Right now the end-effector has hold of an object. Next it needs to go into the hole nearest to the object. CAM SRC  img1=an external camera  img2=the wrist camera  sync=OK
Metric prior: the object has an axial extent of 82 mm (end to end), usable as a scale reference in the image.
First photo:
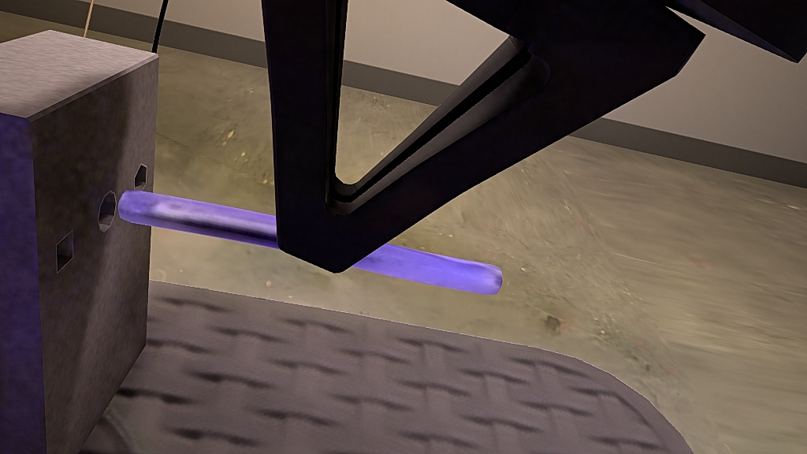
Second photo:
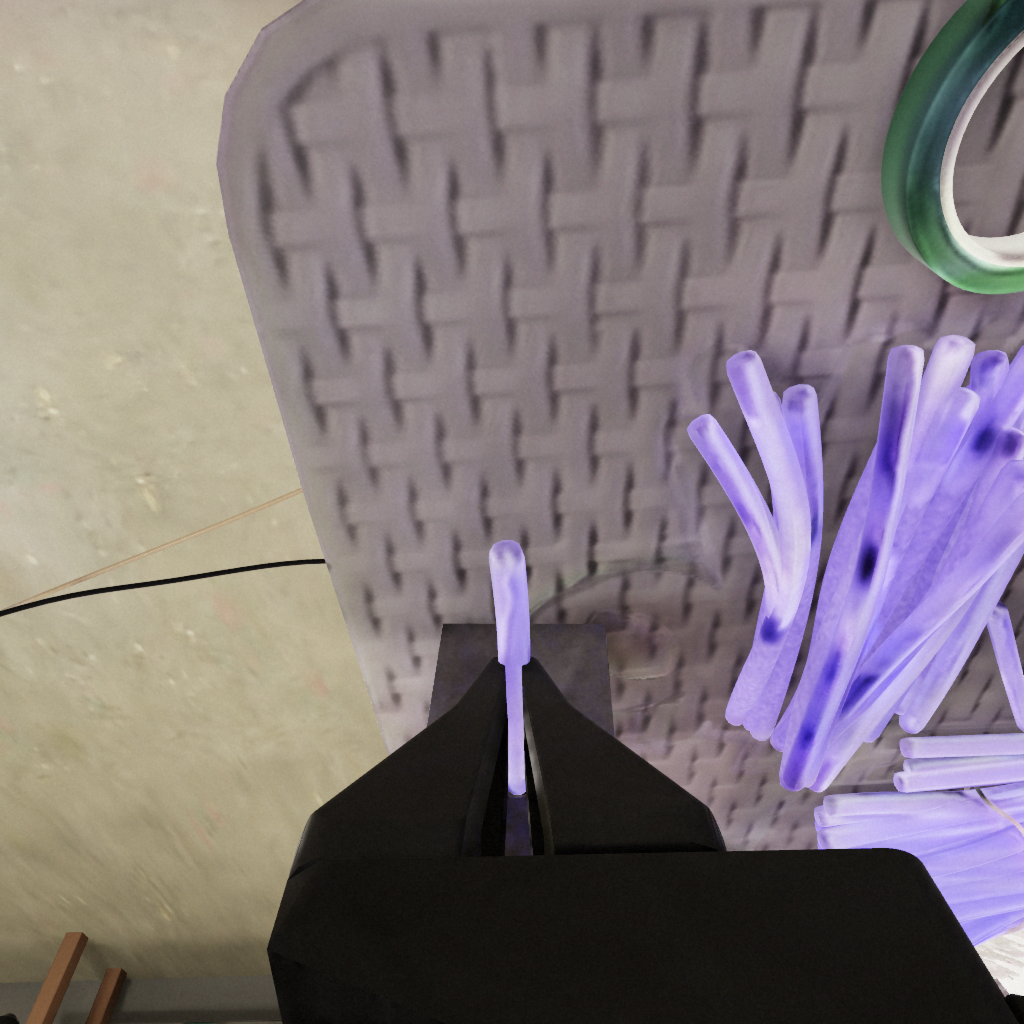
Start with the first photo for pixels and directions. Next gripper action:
Shift the object 2.1 mm down in the image and 1.7 mm farther from the camera. Then guide it straight in.
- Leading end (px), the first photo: (120,203)
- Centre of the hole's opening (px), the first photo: (107,211)
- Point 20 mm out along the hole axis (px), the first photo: (203,230)
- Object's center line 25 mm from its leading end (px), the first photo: (241,228)
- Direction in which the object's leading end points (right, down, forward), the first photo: [-0.97, -0.21, -0.09]
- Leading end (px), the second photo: (517,785)
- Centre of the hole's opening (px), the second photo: (516,782)
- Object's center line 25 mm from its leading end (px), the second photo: (514,728)
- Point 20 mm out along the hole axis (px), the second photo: (513,738)
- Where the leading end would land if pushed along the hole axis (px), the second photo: (518,791)
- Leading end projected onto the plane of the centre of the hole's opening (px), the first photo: (106,201)
